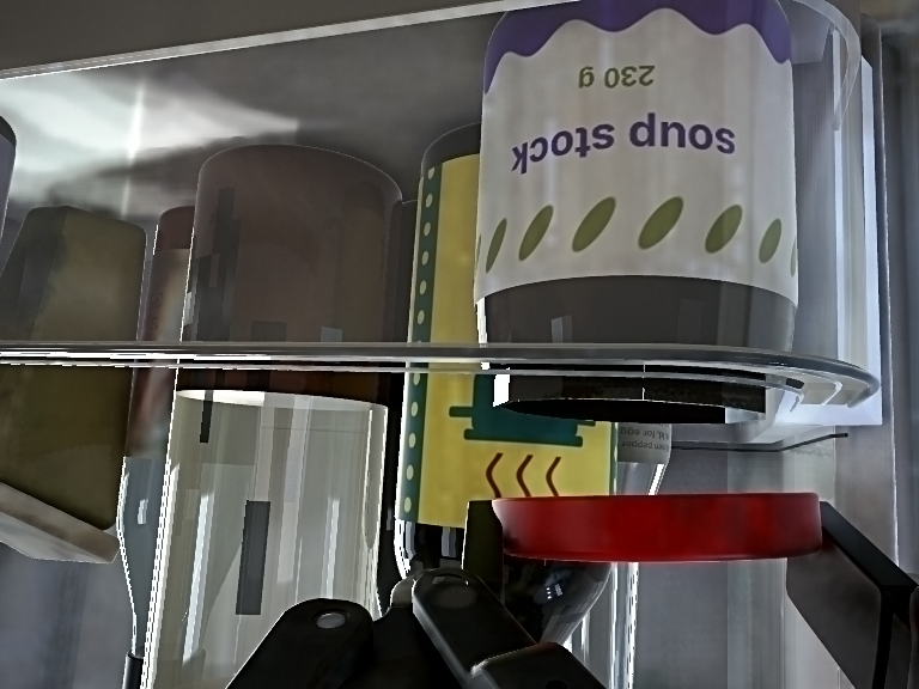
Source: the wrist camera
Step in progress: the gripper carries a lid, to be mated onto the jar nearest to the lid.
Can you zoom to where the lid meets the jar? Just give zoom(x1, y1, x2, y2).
zoom(360, 139, 910, 689)
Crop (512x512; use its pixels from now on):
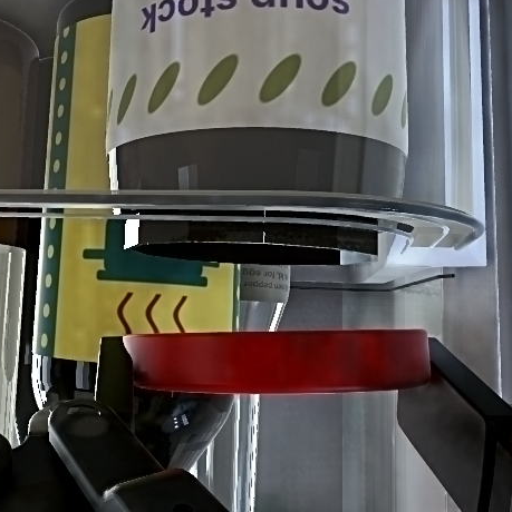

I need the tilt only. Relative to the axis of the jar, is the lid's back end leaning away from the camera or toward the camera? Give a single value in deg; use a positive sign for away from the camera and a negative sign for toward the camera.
-1

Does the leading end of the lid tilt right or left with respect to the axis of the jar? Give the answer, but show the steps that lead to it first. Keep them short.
Leading end at (267, 331)
10 mm back along its center line: (270, 378)
If it were straight, that would be at (266, 378)
The difference has a component of 4.4 px right
At about 4.74 px/mm, that's 4.4 / 4.74 = 0.9 mm
Its back end leans asin(0.9 / 10) = 5° that way, so its leading end points left
Final answer: left

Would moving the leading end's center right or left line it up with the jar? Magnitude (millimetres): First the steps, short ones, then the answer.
Leading end at (267, 331), jar at (248, 256)
Gap along the axis ≈ 16.8 mm
Pushed straight on, it lands at (269, 255)
Its miss has a component of 21.1 px right
Scale that way ≈ 4.5 px/mm
Offset = 21.1 / 4.5 = 4.7 mm
Final answer: left, 4.7 mm

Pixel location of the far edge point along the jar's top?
(249, 265)

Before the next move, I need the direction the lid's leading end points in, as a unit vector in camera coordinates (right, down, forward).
[-0.02, -0.98, 0.20]

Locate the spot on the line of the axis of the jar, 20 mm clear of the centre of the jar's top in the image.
(245, 343)

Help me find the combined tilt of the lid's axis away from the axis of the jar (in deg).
5°
